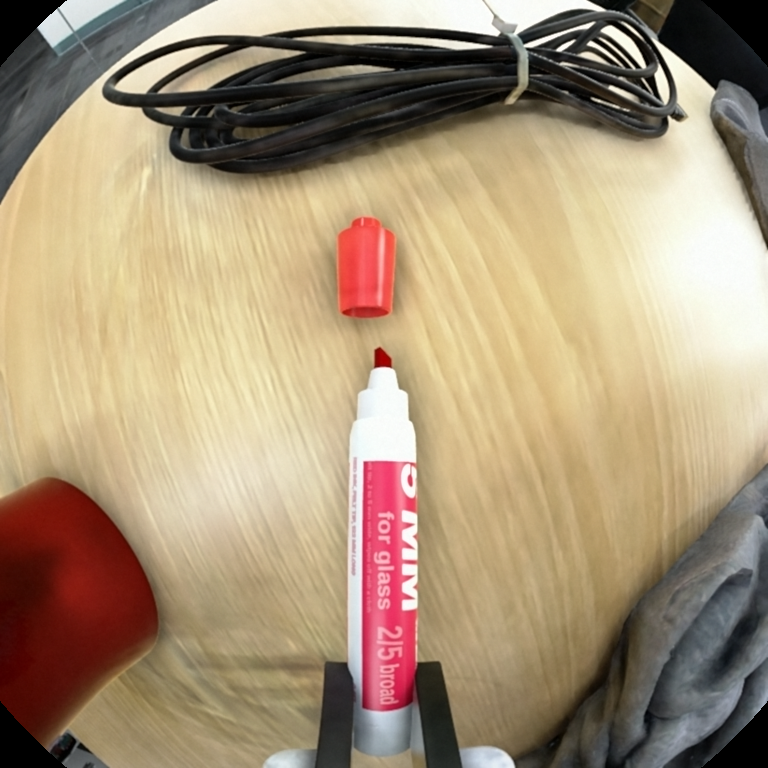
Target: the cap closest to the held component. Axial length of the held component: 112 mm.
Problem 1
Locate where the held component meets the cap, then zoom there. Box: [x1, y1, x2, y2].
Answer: [280, 240, 510, 470]
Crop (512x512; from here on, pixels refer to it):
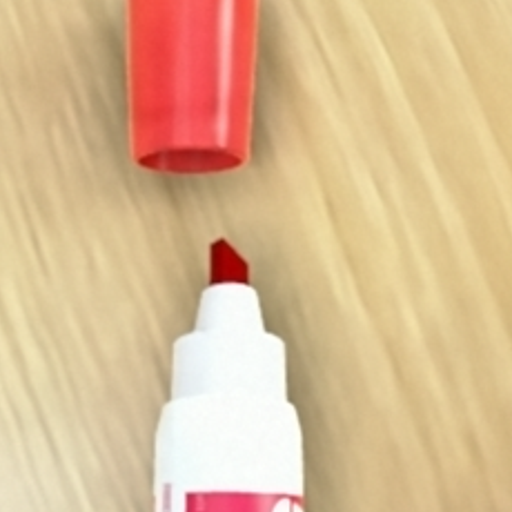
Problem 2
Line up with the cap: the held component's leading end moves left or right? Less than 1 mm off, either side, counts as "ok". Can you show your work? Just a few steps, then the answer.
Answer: Leading end at (224, 242), cap at (189, 161)
Gap along the axis ≈ 11.0 mm
Pushed straight in, it lands at (224, 155)
Its miss has a component of 34.8 px right
Scale that way ≈ 7.93 px/mm
Offset = 34.8 / 7.93 = 4.4 mm
Answer: Left
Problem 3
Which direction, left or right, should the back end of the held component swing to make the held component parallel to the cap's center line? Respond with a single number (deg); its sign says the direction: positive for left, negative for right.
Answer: -1
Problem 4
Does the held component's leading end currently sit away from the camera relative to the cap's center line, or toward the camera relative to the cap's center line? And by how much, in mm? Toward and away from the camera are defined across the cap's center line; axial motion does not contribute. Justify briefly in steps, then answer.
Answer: Leading end at (224, 242), cap at (189, 161)
Gap along the axis ≈ 11.0 mm
Pushed straight in, it lands at (224, 155)
Its miss has a component of 5.6 px toward the camera
Scale that way ≈ 1.93 px/mm
Offset = 5.6 / 1.93 = 2.9 mm
Answer: Toward, 2.9 mm
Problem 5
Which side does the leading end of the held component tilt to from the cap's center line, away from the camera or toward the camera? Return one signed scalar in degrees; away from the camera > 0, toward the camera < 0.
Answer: 16
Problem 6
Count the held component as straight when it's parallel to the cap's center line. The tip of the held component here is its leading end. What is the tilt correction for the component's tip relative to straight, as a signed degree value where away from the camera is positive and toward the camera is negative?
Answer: -16°
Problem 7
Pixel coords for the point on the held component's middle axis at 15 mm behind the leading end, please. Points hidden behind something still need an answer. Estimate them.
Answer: (223, 361)
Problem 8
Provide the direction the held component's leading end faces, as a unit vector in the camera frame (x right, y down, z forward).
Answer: [0.00, -0.95, 0.32]
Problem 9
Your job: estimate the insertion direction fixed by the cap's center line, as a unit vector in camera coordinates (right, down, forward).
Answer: [0.00, -1.00, 0.04]
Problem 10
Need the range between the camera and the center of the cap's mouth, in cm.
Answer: 9.9 cm
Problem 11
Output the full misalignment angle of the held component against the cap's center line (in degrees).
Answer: 16°
